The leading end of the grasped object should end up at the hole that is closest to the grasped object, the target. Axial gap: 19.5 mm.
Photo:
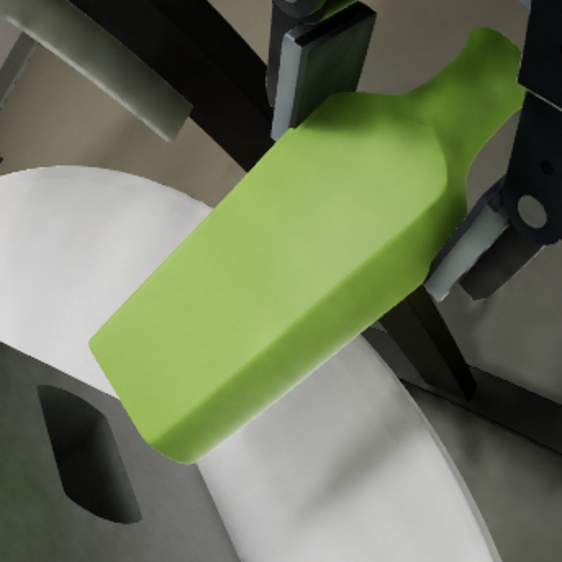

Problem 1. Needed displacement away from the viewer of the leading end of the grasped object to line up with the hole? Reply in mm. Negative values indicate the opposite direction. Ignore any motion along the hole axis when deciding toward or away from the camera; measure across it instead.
0

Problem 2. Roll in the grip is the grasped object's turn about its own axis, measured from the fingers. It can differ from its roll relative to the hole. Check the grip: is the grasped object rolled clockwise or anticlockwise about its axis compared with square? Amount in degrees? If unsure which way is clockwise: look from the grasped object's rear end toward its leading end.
Clockwise, 17.5°

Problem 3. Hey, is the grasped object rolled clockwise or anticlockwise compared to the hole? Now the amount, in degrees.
Anticlockwise, 14.3°

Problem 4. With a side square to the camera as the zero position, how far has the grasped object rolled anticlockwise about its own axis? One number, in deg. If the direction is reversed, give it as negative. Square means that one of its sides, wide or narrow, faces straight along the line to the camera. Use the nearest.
-29.7

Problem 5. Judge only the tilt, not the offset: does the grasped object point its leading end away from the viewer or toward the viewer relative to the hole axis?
Toward

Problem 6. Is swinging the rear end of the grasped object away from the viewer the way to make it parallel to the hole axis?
No
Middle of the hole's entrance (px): (88, 450)
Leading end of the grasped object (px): (141, 401)
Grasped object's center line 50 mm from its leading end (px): (304, 254)
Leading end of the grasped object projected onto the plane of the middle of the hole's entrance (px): (87, 451)
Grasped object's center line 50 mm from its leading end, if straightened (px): (300, 250)
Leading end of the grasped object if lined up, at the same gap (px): (142, 400)
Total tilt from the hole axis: 3.8°
